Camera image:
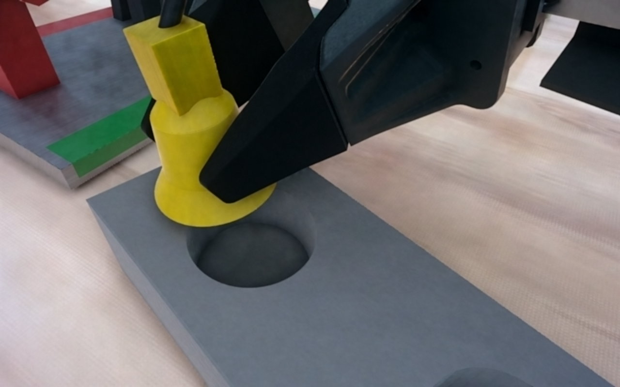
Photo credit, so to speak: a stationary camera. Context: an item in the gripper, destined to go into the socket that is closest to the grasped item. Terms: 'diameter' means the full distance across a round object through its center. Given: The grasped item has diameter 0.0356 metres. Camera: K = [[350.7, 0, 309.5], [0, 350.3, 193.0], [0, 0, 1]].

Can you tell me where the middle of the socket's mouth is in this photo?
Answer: [253, 230]
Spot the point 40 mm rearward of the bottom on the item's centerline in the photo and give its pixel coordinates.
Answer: [168, 41]
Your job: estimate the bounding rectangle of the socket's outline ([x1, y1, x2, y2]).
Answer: [186, 185, 316, 288]
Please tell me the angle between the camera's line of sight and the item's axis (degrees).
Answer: 48°
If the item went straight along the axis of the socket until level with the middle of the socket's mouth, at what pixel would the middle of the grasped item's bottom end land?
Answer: [220, 198]
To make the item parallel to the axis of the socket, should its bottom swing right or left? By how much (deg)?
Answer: left, 9°
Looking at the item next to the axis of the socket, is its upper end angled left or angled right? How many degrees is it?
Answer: left, 9°
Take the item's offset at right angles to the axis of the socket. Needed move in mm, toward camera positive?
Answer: 13.6 mm
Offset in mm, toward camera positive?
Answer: -13.6 mm
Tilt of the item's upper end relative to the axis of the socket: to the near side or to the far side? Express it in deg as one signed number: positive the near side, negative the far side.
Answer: 1
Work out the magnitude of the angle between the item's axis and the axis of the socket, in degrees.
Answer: 9°
